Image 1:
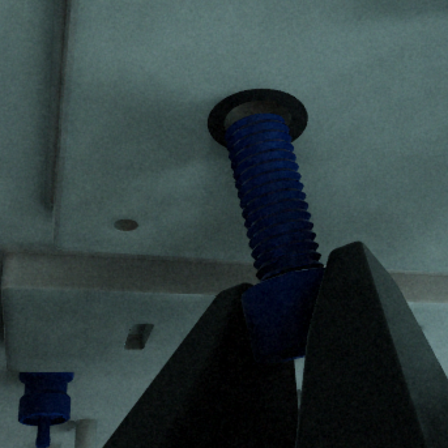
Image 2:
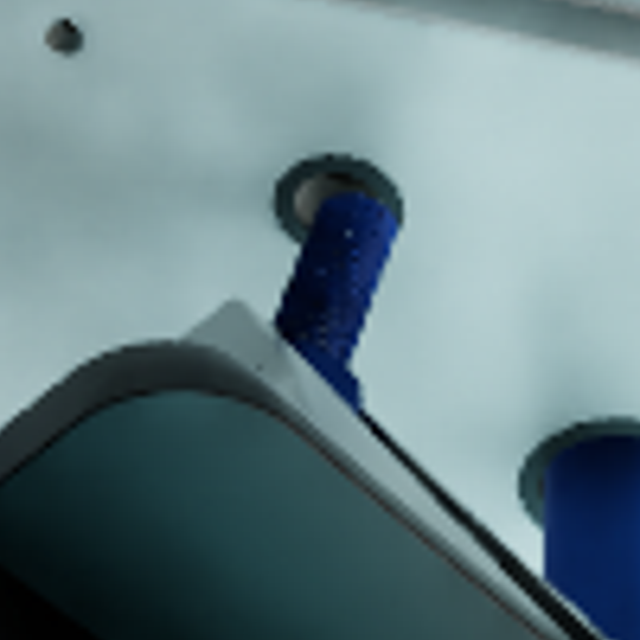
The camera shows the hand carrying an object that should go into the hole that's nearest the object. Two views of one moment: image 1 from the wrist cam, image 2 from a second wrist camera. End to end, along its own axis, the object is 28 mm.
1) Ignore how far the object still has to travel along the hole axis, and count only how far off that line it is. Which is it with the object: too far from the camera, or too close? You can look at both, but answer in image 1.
Too close to the camera, 2 mm.
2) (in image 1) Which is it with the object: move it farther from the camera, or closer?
Move it farther from the camera, 2 mm.
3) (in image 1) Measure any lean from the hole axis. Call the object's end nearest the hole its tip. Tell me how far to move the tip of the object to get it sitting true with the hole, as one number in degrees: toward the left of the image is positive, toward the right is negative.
-7°
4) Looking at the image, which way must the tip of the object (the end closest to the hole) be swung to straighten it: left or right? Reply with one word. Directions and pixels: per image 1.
right
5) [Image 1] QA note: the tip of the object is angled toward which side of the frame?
Left
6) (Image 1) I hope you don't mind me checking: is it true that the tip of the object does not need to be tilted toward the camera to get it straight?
Yes
